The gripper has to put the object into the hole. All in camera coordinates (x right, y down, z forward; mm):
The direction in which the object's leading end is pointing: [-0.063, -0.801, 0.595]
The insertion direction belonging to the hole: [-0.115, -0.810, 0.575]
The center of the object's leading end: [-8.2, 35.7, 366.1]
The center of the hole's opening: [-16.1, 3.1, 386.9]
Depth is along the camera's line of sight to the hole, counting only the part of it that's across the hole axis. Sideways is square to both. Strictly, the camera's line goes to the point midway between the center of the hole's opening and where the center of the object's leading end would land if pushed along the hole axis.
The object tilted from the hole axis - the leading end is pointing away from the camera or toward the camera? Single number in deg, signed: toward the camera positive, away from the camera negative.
-1

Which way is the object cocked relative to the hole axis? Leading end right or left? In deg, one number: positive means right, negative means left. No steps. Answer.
3

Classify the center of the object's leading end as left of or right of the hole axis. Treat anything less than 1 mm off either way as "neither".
right

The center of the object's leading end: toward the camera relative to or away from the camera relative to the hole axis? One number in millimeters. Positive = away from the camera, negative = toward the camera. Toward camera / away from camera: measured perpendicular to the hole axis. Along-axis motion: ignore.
2.0
